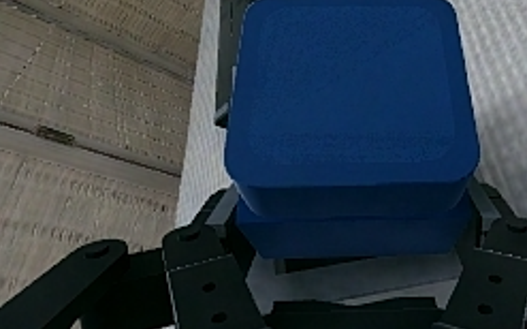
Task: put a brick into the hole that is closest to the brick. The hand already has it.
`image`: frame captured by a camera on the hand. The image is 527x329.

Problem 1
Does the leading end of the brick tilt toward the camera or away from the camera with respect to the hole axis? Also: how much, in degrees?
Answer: Away, 10°
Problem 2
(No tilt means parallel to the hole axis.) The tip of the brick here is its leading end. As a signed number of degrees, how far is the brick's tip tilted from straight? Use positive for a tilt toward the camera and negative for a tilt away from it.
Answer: -10°
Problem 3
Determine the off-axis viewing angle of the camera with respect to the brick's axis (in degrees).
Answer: 24°
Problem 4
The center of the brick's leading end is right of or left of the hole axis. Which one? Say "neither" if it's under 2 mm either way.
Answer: neither
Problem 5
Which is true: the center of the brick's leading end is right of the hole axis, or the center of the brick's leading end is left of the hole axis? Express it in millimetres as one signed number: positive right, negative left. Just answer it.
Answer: 0.4
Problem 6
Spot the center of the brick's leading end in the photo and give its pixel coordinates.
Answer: (355, 170)
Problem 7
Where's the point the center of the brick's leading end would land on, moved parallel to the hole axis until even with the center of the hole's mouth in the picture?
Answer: (355, 182)
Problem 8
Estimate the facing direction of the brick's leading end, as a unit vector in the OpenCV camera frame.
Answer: [-0.02, 0.51, 0.86]
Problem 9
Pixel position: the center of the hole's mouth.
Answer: (354, 180)
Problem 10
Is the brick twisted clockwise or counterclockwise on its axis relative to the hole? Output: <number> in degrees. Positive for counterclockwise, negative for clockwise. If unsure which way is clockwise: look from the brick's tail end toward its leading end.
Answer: -9
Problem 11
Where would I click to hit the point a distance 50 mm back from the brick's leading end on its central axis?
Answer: (352, 94)
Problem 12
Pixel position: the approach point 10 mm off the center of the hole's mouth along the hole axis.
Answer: (353, 165)
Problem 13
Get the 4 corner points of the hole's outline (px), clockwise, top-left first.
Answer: (266, 128), (413, 109), (459, 242), (274, 275)
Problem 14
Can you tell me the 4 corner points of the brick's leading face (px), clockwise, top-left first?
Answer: (275, 101), (431, 98), (449, 253), (262, 259)
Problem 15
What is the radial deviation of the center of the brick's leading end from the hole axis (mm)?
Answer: 1.0 mm
